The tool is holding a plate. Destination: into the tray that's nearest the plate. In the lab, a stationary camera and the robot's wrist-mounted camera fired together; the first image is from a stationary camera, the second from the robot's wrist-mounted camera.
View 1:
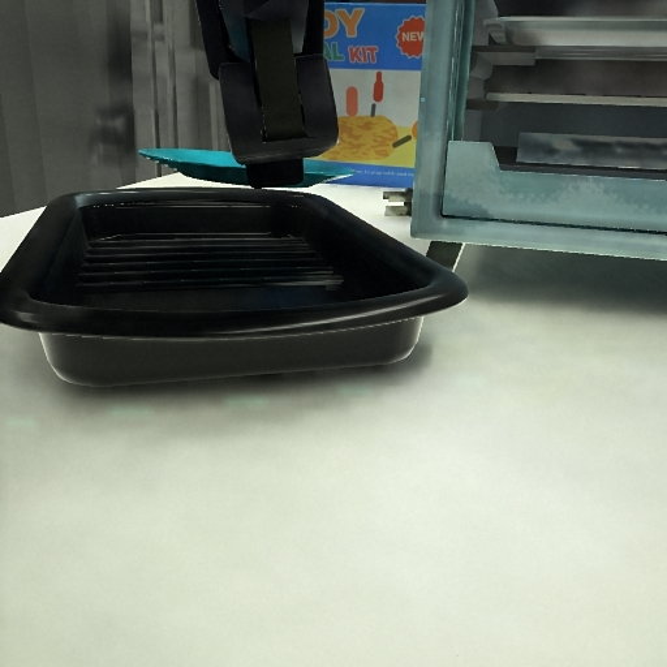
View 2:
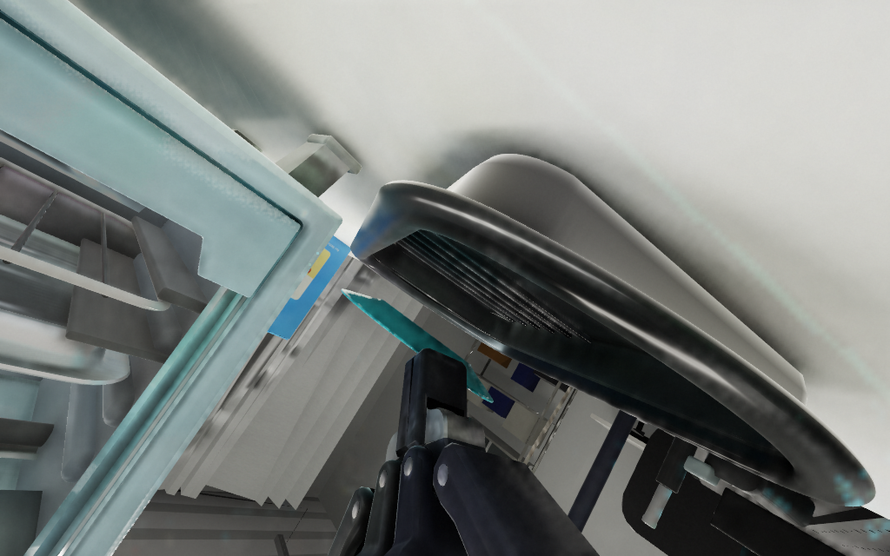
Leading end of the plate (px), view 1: [248, 179]
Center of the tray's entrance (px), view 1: [216, 228]
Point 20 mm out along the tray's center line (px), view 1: [214, 182]
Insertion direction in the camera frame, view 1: [-0.03, 0.94, 0.34]
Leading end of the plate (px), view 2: [426, 331]
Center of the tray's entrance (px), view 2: [483, 323]
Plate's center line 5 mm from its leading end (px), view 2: [420, 339]
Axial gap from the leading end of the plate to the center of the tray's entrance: 18.5 mm
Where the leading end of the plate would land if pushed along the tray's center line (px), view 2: [443, 302]
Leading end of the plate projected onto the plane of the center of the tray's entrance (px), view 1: [248, 219]
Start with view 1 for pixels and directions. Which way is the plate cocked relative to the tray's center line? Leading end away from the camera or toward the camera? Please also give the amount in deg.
2° toward
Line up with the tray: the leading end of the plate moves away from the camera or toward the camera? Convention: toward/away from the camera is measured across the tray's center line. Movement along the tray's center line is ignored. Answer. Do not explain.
Toward
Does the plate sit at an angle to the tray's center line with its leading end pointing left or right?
Left
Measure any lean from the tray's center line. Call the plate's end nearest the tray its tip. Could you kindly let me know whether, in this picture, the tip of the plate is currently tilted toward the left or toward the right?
The tip is tilted toward the left.
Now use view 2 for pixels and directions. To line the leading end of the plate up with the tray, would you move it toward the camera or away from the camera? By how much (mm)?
12.8 mm toward
